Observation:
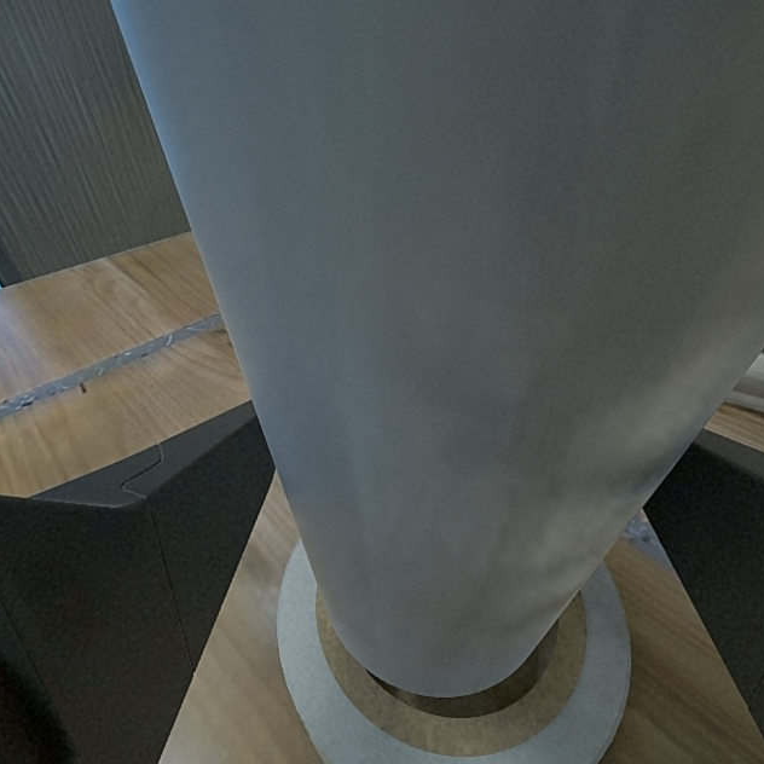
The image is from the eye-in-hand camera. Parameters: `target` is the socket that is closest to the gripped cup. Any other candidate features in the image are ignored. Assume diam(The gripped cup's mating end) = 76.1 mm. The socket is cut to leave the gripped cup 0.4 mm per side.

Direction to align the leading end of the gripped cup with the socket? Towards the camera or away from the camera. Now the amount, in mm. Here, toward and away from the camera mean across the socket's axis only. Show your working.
Bottom at [432, 569], socket at [447, 589]
Gap along the axis ≈ 21.9 mm
Pushed straight in, it lands at [430, 600]
Its miss has a component of 14.2 px towards the camera
Scale that way ≈ 2.77 px/mm
Offset = 14.2 / 2.77 = 5.1 mm
Final answer: 5.1 mm away
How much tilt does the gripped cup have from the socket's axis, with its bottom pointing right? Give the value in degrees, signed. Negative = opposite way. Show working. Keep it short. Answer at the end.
Bottom at [432, 569]
50 mm back along its center line: [444, 469]
If it were straight, that would be at [439, 469]
The difference has a component of 4.8 px right
At about 3.96 px/mm, that's 4.8 / 3.96 = 1.2 mm
Its upper end leans asin(1.2 / 50) = 1° that way, so its bottom points left
Final answer: -1
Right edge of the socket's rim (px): [558, 608]
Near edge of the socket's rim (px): [436, 715]
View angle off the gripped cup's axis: 28°
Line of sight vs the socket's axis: 26°
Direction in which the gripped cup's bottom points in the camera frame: [0.01, 0.78, 0.63]
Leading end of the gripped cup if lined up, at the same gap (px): [450, 557]
